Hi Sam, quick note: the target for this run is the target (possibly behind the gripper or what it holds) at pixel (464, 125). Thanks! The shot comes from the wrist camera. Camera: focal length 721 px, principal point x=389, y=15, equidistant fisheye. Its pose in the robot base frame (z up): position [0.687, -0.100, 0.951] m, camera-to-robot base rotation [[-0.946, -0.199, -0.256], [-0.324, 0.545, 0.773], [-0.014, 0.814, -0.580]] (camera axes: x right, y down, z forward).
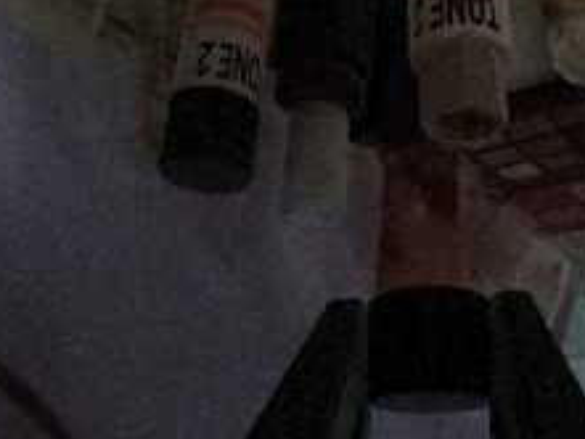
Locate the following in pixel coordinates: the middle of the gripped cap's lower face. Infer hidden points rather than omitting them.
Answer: x=429, y=304
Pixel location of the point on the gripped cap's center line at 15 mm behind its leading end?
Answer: x=430, y=397
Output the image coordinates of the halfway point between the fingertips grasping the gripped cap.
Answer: x=428, y=319
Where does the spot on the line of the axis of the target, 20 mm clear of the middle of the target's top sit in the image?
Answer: x=468, y=235
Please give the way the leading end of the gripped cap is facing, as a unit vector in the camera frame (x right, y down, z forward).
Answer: [0.01, -0.75, 0.66]
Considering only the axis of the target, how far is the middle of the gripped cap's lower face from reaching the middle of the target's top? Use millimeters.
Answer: 31.2 mm
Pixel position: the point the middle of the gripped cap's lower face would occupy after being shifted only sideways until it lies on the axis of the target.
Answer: x=470, y=303
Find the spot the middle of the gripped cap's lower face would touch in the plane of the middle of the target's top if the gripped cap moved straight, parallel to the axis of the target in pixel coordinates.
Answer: x=427, y=127
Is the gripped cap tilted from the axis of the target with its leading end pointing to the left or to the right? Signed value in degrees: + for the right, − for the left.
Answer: -1
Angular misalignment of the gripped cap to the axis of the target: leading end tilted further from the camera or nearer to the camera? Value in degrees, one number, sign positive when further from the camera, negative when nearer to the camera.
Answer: 6
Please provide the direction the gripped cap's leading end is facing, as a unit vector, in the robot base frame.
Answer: [-0.03, 0.09, -1.00]
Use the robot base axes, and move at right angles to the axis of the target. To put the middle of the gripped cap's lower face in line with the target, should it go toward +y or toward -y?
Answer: -y
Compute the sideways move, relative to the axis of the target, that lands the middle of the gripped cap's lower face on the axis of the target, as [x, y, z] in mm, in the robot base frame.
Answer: [-5.7, -2.8, 0.0]
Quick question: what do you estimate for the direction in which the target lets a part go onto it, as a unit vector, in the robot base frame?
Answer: [0.00, 0.00, -1.00]
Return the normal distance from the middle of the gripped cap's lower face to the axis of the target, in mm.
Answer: 6.3 mm
